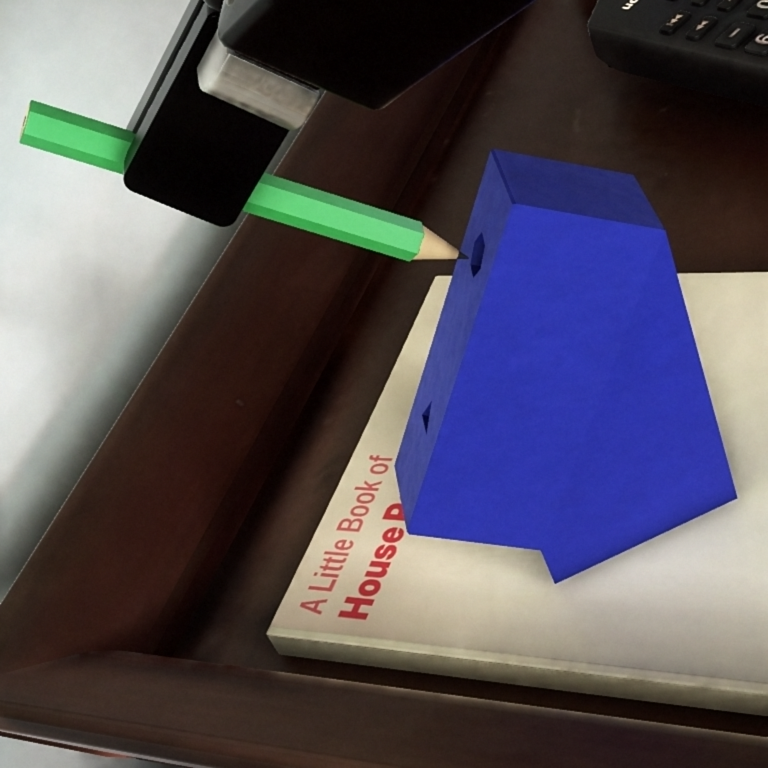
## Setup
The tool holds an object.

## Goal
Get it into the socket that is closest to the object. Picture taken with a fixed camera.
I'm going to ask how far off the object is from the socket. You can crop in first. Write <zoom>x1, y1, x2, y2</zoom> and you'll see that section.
<zoom>310, 160, 490, 340</zoom>
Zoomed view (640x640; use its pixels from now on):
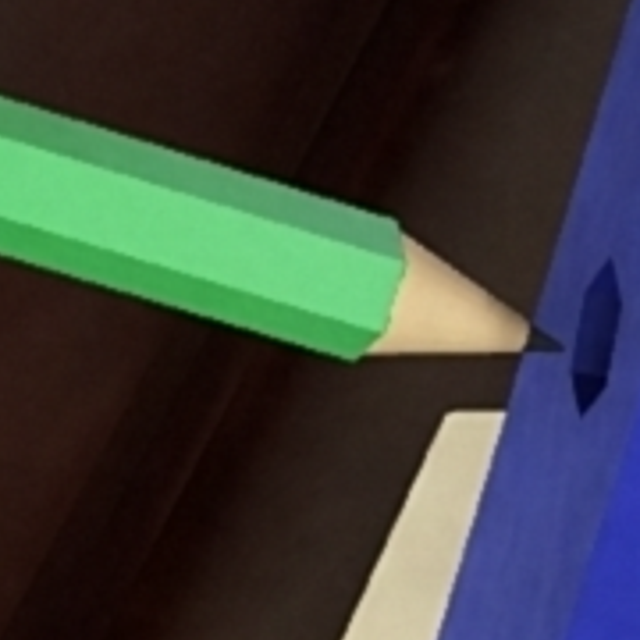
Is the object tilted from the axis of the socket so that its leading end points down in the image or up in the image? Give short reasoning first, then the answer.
Leading end at (563,349)
30 mm back along its center line: (51,191)
If it were straight, that would be at (24,258)
The difference has a component of 70.6 px up in the image
At about 19.08 px/mm, that's 70.6 / 19.08 = 3.7 mm
Its rear end leans asin(3.7 / 30) = 7° that way, so its leading end points down in the image
Final answer: down
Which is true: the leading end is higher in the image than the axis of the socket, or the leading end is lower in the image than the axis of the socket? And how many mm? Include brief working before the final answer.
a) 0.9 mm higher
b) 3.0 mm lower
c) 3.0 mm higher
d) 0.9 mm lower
Leading end at (563,349), socket at (595,337)
Gap along the axis ≈ 1.3 mm
Pushed straight in, it lands at (585,352)
Its miss has a component of 16.7 px down in the image
Scale that way ≈ 18.54 px/mm
Offset = 16.7 / 18.54 = 0.9 mm
Final answer: d
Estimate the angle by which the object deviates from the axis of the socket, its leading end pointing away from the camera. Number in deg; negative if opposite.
6
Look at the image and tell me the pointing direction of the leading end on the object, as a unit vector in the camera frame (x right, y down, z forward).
[0.91, 0.25, 0.33]
